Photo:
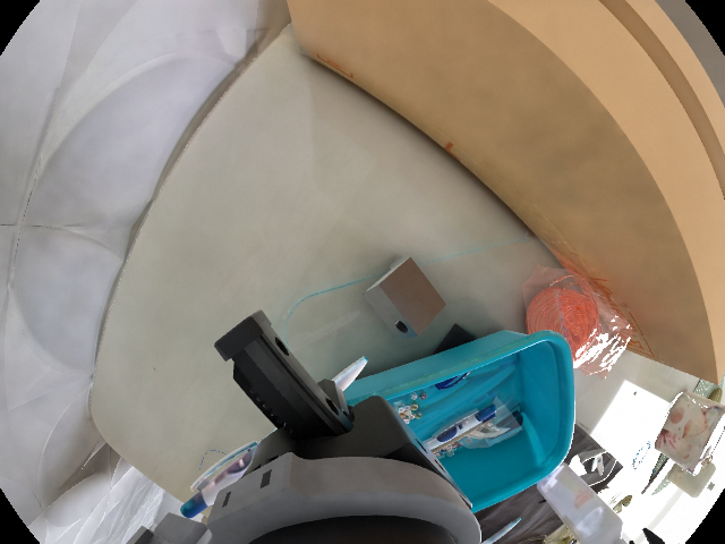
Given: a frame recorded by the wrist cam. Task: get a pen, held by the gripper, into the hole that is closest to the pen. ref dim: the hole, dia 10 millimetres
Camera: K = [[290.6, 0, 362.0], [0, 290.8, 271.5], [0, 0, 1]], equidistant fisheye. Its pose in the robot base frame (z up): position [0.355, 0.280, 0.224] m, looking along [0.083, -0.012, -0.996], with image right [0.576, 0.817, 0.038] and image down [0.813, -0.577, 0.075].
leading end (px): [366, 358]
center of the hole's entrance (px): [401, 326]
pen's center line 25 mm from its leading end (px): [335, 387]
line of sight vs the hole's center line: 60 deg
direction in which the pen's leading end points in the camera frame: [0.68, -0.54, 0.50]
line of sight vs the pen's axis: 71 deg
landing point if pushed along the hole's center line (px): [397, 326]
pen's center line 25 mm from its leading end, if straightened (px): [335, 387]
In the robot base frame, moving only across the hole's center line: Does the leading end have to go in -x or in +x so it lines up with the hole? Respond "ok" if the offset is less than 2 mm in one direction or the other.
ok
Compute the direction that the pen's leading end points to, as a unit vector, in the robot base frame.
[-0.01, 0.86, -0.51]
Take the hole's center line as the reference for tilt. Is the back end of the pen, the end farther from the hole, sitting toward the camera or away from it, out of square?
Away from it
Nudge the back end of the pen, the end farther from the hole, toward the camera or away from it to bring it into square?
Toward the camera
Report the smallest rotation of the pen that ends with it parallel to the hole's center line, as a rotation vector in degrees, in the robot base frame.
[-2, 0, 0]
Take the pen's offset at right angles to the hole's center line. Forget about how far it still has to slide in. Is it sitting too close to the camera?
No
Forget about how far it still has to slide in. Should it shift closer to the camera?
Yes
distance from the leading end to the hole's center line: 4 mm
